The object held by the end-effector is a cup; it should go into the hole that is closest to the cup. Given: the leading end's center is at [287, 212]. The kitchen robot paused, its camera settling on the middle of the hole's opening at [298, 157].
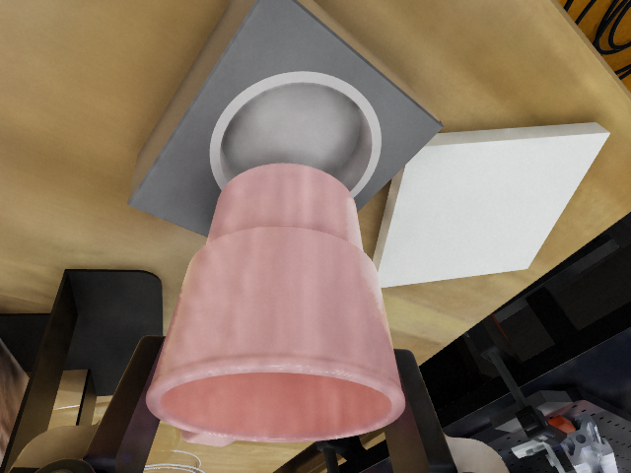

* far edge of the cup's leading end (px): [300, 252]
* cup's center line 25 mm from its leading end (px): [284, 274]
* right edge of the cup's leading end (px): [356, 206]
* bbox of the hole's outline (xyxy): [219, 82, 372, 215]
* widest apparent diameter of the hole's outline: 154 px
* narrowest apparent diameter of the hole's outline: 131 px
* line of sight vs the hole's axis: 33.6°
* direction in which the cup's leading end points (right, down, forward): [-0.01, -0.79, 0.61]
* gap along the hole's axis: 11 mm
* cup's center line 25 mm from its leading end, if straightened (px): [298, 266]
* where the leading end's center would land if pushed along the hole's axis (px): [283, 193]
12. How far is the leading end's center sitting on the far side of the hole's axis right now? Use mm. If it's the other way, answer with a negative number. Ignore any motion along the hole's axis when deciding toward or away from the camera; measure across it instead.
13
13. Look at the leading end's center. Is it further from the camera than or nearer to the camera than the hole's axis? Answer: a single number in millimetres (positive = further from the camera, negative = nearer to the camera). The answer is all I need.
13
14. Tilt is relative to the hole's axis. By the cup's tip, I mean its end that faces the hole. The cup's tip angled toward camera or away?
toward
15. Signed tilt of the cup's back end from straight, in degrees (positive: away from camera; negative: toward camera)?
+7.0°
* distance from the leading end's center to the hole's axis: 16 mm
